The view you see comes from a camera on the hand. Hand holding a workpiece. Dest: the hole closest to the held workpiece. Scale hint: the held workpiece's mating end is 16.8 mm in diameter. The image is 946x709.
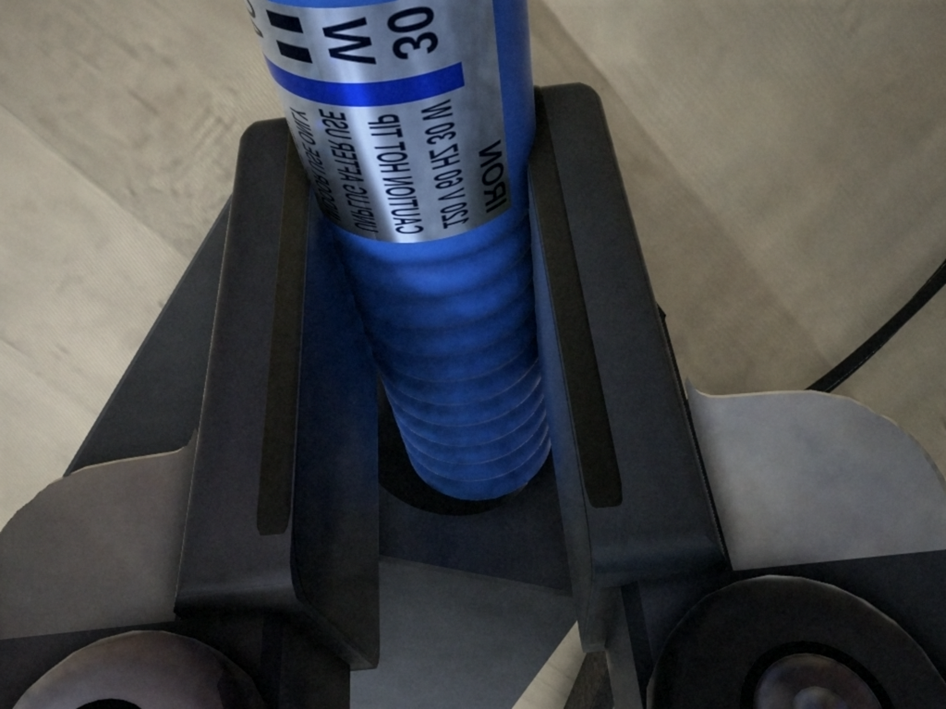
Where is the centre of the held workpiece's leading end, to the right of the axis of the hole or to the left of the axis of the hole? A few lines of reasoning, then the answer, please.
Leading end at (479, 436), hole at (449, 433)
Gap along the axis ≈ 3.1 mm
Pushed straight in, it lands at (474, 451)
Its miss has a component of 29.2 px to the right
Scale that way ≈ 8.46 px/mm
Offset = 29.2 / 8.46 = 3.5 mm
=> Right

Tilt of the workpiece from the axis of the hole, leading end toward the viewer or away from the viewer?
Away

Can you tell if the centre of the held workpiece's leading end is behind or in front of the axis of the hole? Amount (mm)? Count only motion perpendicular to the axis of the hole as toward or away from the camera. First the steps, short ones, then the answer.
Leading end at (479, 436), hole at (449, 433)
Gap along the axis ≈ 3.1 mm
Pushed straight in, it lands at (474, 451)
Its miss has a component of 10.0 px toward the viewer
Scale that way ≈ 6.88 px/mm
Offset = 10.0 / 6.88 = 1.5 mm
=> In front, 1.5 mm

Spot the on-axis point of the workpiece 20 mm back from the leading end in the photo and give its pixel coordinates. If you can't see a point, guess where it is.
(456, 320)

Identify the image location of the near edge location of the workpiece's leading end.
(463, 501)
